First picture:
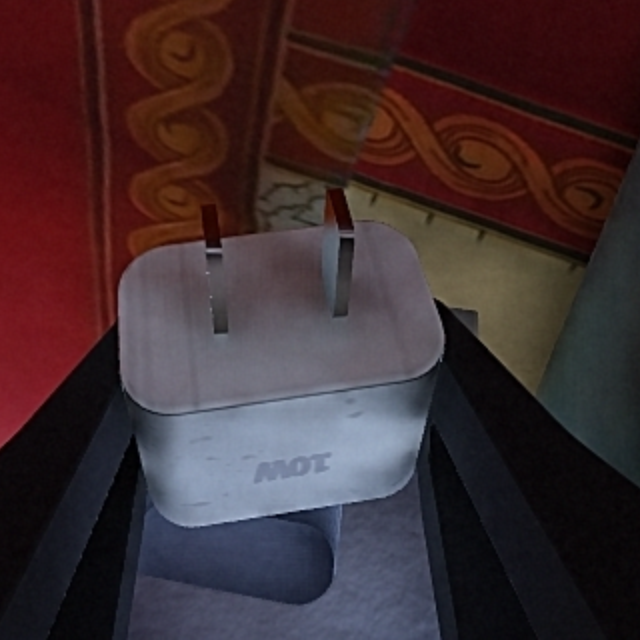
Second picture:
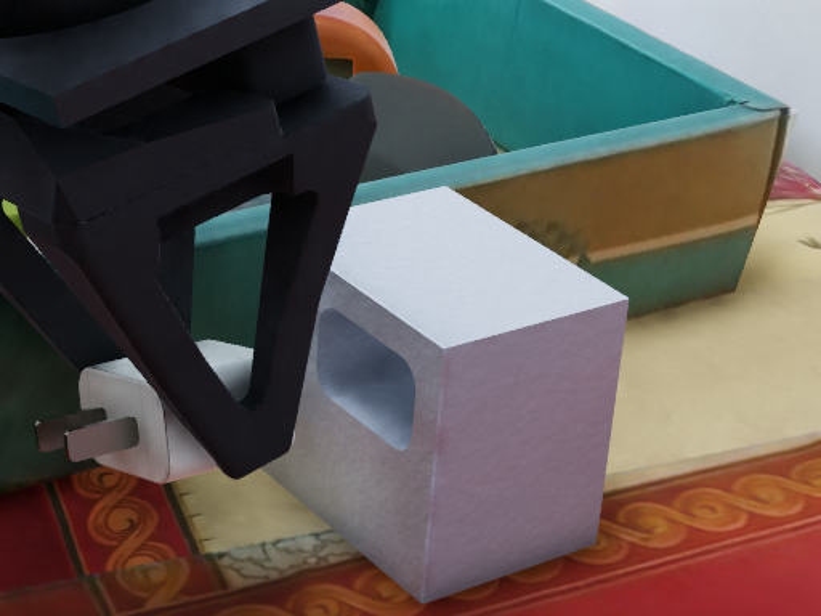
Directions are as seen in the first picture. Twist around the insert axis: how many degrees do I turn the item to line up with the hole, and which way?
18°, clockwise
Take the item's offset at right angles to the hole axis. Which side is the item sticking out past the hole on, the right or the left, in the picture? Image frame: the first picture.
right
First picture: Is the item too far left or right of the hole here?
right
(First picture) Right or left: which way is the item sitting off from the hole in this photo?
right
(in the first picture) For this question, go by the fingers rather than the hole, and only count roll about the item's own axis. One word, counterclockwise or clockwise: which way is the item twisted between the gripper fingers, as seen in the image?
counterclockwise
